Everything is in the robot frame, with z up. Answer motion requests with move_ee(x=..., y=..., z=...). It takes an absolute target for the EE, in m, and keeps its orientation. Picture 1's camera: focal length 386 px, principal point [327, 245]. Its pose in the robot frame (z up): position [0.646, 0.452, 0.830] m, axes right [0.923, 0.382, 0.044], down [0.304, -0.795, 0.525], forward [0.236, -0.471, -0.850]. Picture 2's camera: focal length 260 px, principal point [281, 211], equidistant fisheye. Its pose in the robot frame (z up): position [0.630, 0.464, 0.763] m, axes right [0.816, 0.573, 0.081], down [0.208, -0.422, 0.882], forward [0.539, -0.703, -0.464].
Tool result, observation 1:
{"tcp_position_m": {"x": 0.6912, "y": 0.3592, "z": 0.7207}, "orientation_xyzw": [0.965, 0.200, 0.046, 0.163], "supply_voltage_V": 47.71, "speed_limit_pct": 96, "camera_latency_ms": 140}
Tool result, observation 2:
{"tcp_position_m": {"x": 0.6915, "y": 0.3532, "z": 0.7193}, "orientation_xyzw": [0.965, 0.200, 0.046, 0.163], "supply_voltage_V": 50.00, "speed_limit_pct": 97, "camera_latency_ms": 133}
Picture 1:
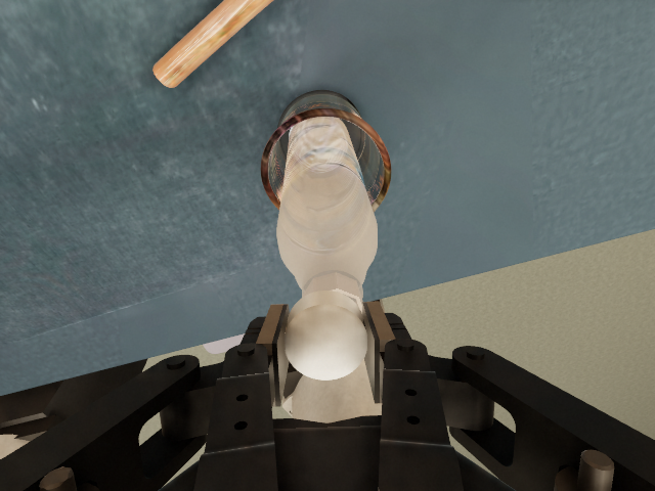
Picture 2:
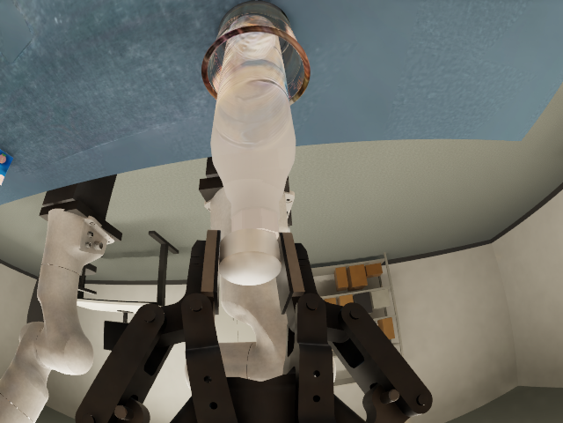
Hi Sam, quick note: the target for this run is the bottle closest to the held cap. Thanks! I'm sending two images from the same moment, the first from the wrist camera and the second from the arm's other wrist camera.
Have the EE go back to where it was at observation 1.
move_ee(x=0.6912, y=0.3592, z=0.7207)
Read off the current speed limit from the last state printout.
97%
